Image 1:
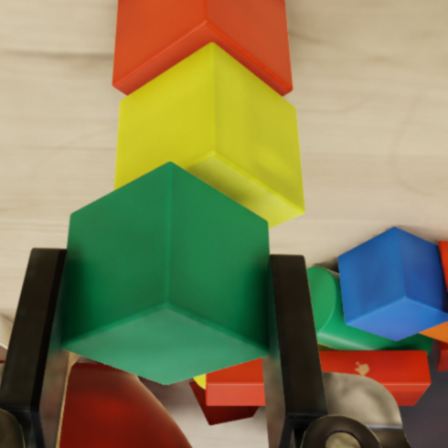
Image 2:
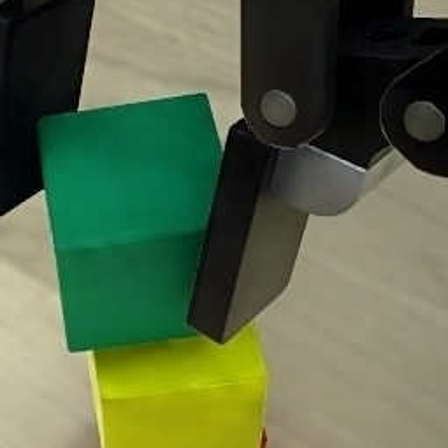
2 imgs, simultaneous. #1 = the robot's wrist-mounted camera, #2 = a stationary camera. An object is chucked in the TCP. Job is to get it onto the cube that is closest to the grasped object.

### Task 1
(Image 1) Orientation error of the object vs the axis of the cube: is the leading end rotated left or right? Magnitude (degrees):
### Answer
right, 0.4°

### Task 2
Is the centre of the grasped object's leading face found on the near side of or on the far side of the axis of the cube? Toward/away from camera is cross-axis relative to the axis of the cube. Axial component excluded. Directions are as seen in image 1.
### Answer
near side
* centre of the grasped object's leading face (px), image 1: [169, 216]
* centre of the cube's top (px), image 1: [209, 211]
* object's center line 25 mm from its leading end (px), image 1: [166, 330]
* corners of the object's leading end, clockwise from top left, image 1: [68, 212], [170, 158], [269, 219], [168, 262]
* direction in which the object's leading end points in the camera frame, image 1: [0.01, -0.86, 0.52]
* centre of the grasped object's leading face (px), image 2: [138, 276]
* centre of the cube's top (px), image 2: [169, 317]
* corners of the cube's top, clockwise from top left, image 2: [77, 262], [234, 241], [271, 378], [100, 400]
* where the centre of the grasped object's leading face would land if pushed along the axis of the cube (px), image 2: [138, 286]
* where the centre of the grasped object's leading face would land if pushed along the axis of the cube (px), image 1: [169, 203]
